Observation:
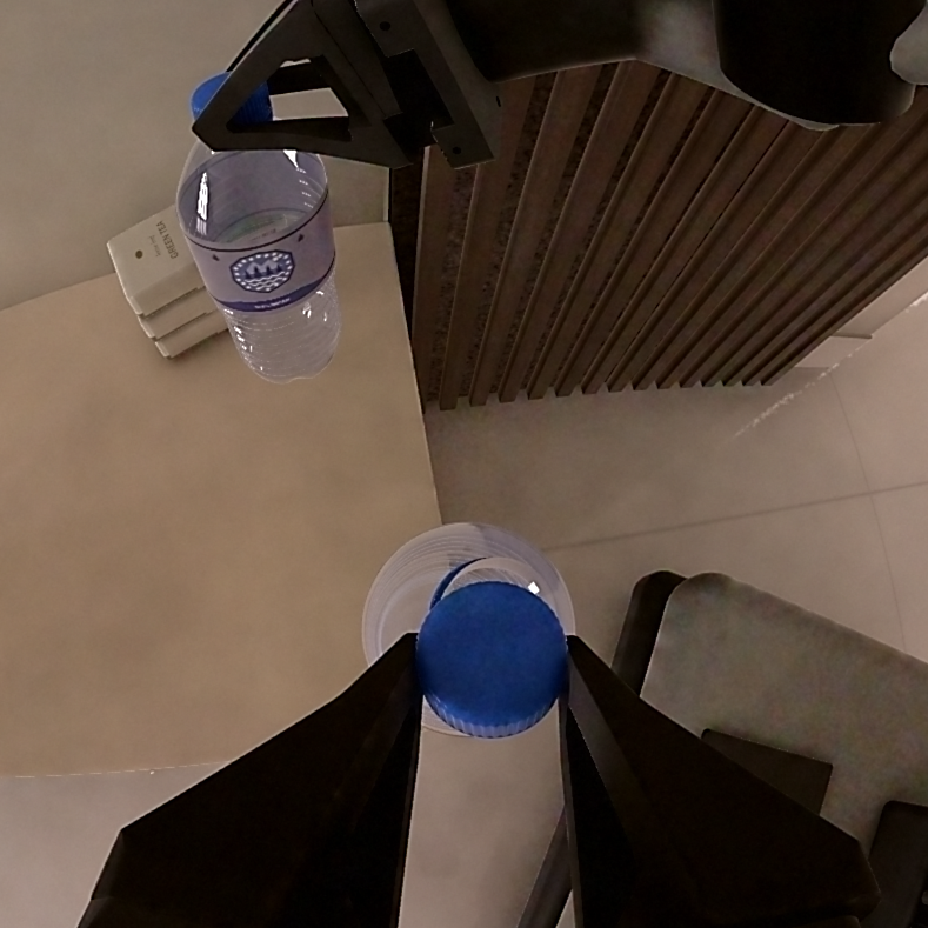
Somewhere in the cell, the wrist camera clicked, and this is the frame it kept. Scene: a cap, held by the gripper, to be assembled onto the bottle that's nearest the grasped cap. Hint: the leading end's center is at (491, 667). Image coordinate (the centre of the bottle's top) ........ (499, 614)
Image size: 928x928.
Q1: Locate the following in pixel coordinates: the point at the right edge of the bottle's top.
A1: (556, 615)
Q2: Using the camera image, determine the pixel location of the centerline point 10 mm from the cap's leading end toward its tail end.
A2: (491, 653)
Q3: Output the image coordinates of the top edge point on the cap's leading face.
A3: (491, 600)
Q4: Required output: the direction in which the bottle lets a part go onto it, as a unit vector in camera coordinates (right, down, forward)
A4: [-0.15, 0.20, 0.97]
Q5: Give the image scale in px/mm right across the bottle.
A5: 4.5
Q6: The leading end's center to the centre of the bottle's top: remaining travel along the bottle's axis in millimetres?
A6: Can't tell exactly when looking along the axis: probably 0 to 10 mm. A look from the side would settle it.
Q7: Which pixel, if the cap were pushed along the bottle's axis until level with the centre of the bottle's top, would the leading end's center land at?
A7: (486, 667)
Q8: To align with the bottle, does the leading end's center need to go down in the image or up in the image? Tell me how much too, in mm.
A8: 11.5 mm up
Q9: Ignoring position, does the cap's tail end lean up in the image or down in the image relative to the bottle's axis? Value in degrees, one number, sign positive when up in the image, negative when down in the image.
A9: +16
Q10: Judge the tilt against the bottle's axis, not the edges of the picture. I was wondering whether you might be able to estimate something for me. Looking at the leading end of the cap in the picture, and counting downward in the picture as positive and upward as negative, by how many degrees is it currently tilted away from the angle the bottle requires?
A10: +16°
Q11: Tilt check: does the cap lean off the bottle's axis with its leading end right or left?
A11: right
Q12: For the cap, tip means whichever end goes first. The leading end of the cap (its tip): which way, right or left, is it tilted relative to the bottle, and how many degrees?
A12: Right, 8°
